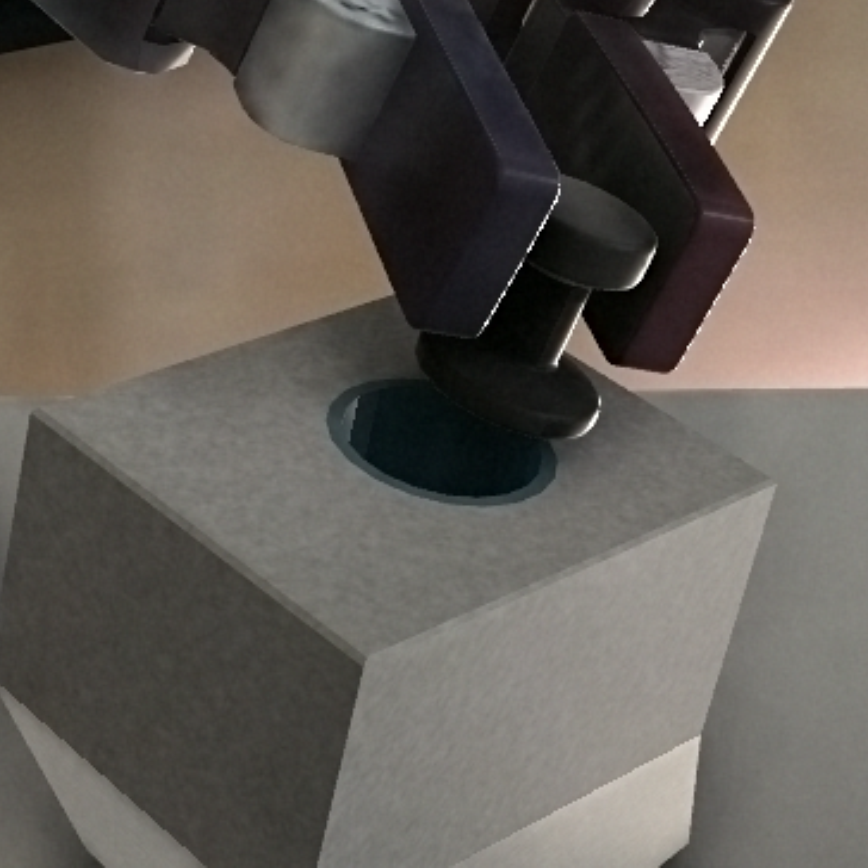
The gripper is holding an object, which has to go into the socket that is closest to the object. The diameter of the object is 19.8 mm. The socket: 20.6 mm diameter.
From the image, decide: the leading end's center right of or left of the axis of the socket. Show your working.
Leading end at (500, 389), socket at (441, 439)
Gap along the axis ≈ 4.0 mm
Pushed straight in, it lands at (492, 421)
Its miss has a component of 45.4 px right
Scale that way ≈ 9.8 px/mm
Offset = 45.4 / 9.8 = 4.6 mm
=> right

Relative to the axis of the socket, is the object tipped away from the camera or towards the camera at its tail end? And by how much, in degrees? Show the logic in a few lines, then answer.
If it were straight, the object would be seen about 61° from end-on
It's seen about 67° from end-on
Its tail end leans 67 - 61 = 6° away from the camera, so its leading end points towards the camera
=> away, 6°

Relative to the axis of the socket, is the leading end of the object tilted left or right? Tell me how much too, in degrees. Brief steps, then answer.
Leading end at (500, 389)
20 mm back along its center line: (578, 224)
If it were straight, that would be at (542, 220)
The difference has a component of 35.8 px right
At about 10.08 px/mm, that's 35.8 / 10.08 = 3.6 mm
Its tail end leans asin(3.6 / 20) = 10° that way, so its leading end points left
=> left, 10°

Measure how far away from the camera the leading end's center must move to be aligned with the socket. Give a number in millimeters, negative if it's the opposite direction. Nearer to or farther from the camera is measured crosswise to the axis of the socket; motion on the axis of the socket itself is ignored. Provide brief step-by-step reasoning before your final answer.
Leading end at (500, 389), socket at (441, 439)
Gap along the axis ≈ 4.0 mm
Pushed straight in, it lands at (492, 421)
Its miss has a component of 30.5 px away from the camera
Scale that way ≈ 4.81 px/mm
Offset = 30.5 / 4.81 = 6.3 mm
=> -6.3
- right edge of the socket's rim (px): (541, 466)
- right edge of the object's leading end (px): (590, 428)
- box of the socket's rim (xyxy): [342, 386, 541, 496]
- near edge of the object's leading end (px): (493, 428)
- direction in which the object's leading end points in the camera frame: [-0.33, 0.87, 0.36]
